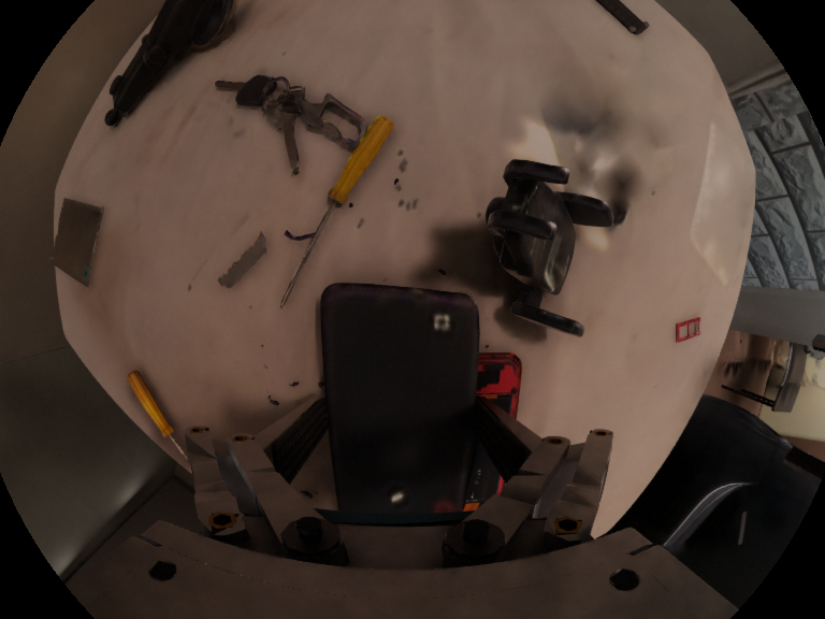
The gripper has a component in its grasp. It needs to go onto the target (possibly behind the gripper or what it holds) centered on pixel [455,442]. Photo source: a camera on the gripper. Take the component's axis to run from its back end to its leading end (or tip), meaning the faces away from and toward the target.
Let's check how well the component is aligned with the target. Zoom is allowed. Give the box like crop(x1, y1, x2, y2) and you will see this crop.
crop(200, 230, 550, 580)
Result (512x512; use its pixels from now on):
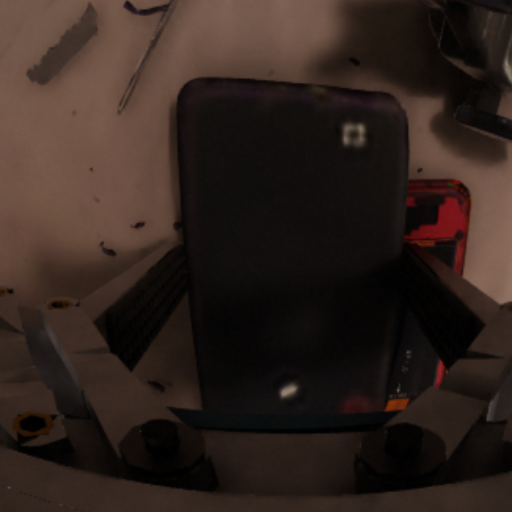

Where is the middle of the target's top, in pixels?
[373, 310]

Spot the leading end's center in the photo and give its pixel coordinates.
[291, 300]

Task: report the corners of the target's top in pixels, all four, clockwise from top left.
[284, 189], [469, 186], [440, 395], [287, 405]

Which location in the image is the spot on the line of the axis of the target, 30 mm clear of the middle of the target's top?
[386, 350]

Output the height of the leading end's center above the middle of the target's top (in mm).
10.5 mm

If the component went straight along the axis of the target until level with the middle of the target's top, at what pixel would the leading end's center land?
[291, 288]

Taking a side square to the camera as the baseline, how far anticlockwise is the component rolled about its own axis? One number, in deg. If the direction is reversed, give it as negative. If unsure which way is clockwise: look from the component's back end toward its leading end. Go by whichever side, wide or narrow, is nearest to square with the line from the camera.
1

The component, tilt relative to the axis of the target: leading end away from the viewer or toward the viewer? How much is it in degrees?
0 degrees

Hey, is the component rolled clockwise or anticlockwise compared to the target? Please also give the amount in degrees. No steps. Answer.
Clockwise, 1 degree

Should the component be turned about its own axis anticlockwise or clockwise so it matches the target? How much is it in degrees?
Anticlockwise, 1 degree

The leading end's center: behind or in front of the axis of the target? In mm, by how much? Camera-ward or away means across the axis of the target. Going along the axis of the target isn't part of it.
In front, 17.5 mm

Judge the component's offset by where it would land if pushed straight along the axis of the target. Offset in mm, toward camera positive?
17.5 mm
